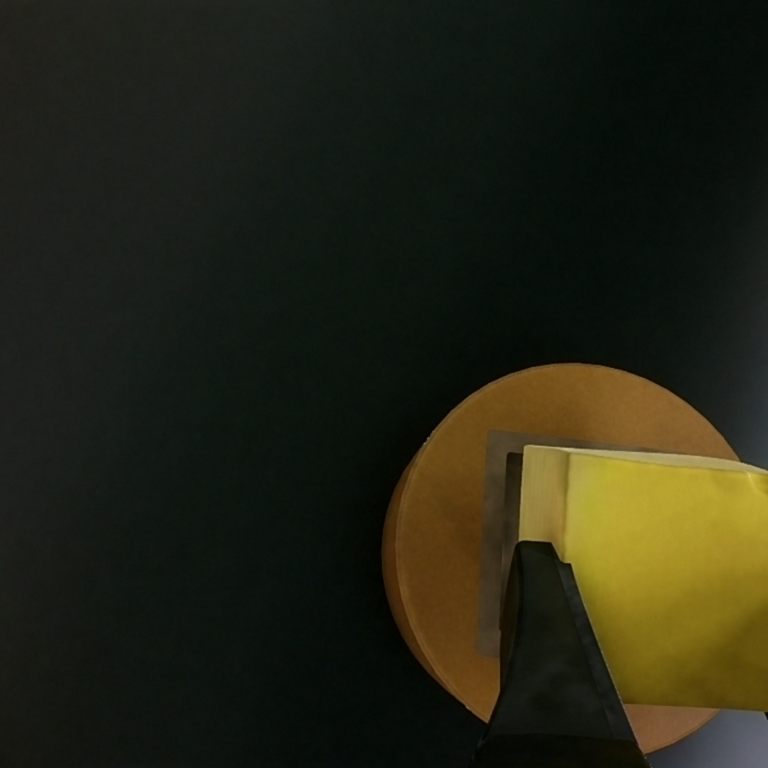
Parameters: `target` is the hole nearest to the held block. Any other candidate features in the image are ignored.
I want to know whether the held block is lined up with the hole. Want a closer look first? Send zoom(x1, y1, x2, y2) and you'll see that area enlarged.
zoom(310, 340, 690, 720)
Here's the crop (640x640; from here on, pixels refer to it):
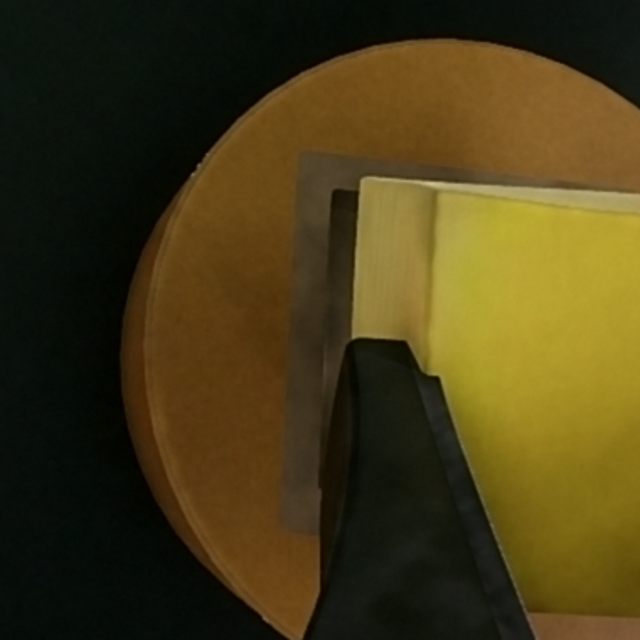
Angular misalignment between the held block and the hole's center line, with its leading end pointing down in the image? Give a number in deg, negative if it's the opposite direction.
-12.4
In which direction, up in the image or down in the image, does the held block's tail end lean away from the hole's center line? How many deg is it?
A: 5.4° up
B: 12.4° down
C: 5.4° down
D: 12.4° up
B
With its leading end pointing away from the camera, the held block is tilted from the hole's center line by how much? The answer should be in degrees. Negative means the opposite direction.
7.2
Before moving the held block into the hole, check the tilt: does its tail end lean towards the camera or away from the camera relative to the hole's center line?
towards
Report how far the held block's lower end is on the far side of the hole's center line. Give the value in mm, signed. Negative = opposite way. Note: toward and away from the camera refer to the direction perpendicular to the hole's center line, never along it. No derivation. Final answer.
-2.2
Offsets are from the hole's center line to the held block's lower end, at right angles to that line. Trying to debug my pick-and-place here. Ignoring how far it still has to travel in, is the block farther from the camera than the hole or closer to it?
Closer
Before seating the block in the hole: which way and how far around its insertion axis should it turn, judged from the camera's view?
clockwise 1.8°
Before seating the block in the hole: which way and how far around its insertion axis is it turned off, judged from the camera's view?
counterclockwise 1.8°
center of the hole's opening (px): (469, 351)
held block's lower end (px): (504, 340)
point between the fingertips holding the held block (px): (575, 440)
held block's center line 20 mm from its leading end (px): (564, 380)
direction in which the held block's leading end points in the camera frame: [0.01, 0.03, 1.00]
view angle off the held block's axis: 18.7°
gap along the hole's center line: 17.5 mm
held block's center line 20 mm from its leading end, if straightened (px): (582, 330)
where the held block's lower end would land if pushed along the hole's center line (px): (451, 347)
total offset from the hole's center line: 2.3 mm
